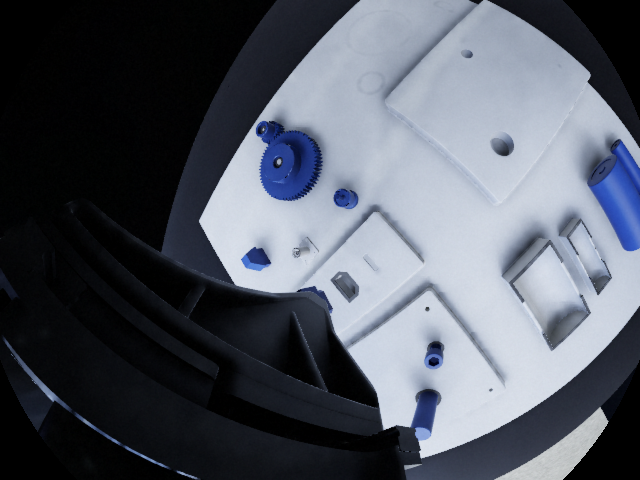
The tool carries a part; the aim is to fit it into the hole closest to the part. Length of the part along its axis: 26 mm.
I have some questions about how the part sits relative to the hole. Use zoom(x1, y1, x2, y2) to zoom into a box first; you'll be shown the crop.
zoom(290, 260, 390, 360)
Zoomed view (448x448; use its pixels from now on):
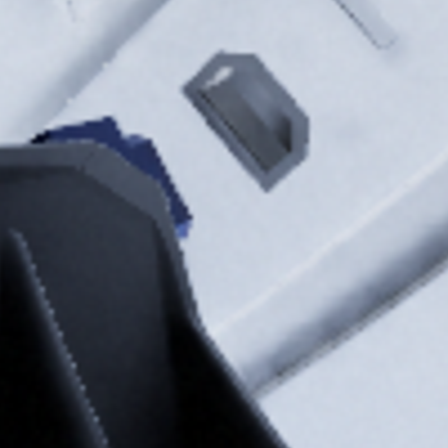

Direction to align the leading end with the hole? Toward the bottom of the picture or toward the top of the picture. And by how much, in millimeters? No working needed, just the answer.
up, 2 mm

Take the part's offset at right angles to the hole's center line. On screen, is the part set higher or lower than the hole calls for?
lower

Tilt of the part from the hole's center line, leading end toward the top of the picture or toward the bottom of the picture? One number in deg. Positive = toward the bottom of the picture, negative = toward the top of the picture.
8

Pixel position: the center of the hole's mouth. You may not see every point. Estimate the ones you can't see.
(250, 115)

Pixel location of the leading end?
(150, 191)

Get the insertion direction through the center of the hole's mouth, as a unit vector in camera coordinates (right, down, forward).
[0.49, -0.07, 0.87]

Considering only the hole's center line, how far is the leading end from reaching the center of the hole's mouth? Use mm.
36 mm

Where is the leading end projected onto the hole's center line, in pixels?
(148, 175)

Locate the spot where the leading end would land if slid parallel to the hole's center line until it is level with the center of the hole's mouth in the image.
(251, 128)
